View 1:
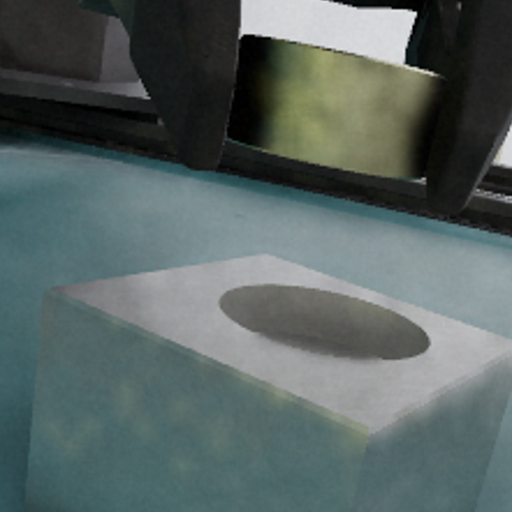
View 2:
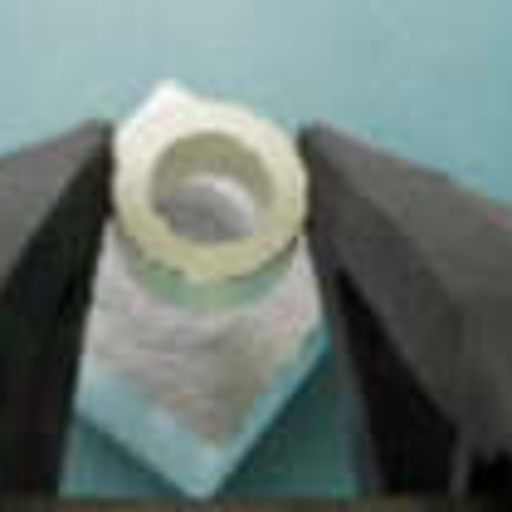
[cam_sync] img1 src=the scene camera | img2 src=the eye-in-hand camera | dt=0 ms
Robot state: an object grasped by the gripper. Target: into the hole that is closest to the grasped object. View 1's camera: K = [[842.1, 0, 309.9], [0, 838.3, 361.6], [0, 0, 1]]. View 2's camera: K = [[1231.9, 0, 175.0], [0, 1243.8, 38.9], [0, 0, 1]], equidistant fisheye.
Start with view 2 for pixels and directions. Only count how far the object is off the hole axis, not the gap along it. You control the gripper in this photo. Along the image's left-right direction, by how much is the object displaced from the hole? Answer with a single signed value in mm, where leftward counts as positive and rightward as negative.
-4.2 mm
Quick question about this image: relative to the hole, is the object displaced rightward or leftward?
It's displaced rightward.
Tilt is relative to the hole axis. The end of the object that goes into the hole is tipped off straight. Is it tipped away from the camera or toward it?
away
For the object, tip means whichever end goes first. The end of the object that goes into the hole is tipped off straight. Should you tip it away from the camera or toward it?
toward
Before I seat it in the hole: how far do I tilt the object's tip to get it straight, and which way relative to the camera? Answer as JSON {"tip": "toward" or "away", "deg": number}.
{"tip": "toward", "deg": 2}
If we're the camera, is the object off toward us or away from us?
toward us
